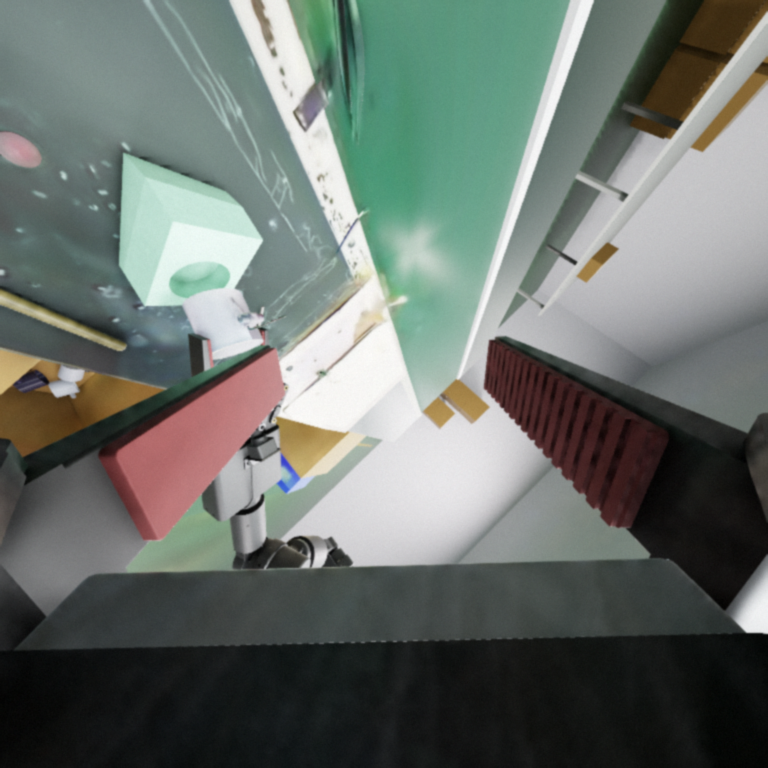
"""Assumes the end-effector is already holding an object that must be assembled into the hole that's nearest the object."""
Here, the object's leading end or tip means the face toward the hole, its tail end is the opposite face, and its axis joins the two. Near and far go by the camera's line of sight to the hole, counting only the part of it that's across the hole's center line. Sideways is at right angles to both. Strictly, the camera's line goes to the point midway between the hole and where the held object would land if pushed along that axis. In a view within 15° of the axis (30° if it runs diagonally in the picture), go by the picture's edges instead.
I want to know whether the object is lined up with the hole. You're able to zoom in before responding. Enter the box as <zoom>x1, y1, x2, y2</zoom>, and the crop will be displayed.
<zoom>140, 230, 280, 370</zoom>
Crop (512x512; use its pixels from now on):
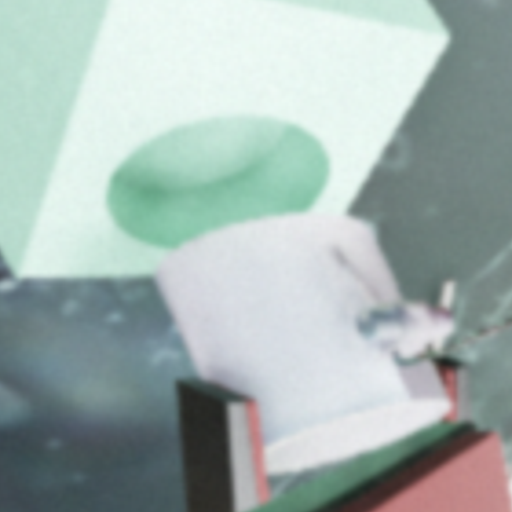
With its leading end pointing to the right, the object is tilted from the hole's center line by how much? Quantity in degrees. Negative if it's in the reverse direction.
+7.0
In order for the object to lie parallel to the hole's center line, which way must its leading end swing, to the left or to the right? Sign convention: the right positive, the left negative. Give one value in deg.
-7.0
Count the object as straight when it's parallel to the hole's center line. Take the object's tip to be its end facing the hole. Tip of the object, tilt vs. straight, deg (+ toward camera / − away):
10.5°
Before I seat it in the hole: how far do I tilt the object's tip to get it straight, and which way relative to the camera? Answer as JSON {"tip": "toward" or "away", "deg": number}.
{"tip": "away", "deg": 10.5}
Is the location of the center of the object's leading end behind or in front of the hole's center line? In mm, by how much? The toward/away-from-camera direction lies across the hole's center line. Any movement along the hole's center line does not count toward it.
0 mm
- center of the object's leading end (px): [268, 256]
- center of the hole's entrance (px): [225, 187]
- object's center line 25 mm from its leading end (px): [307, 340]
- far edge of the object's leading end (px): [289, 286]
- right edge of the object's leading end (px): [371, 231]
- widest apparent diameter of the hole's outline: 226 px
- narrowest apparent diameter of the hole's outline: 130 px
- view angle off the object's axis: 70.0°
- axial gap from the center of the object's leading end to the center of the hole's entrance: 23 mm
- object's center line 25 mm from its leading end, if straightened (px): [315, 330]
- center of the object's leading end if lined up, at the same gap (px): [268, 256]
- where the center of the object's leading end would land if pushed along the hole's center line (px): [225, 187]
